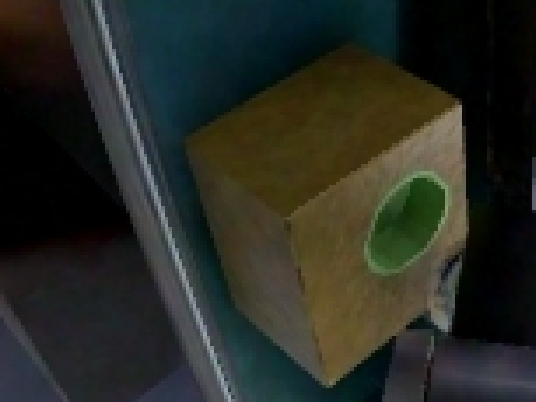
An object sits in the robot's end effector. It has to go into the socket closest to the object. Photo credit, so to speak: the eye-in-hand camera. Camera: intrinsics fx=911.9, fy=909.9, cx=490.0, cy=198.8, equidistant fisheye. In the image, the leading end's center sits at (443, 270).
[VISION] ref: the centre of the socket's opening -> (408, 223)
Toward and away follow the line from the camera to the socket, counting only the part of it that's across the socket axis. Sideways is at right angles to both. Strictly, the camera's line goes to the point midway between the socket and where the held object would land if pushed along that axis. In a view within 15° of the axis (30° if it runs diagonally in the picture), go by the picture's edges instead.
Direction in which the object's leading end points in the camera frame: [-0.78, -0.45, 0.44]

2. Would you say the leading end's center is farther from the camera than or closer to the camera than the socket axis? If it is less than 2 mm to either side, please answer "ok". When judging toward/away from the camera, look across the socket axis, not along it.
Farther

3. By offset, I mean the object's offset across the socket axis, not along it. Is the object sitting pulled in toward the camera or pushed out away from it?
Pushed out away from the camera, 4.0 mm.

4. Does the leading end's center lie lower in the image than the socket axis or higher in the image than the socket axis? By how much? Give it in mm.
Lower, 3.6 mm

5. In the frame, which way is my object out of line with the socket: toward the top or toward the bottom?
bottom
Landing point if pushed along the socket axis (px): (407, 245)
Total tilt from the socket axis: 4 degrees
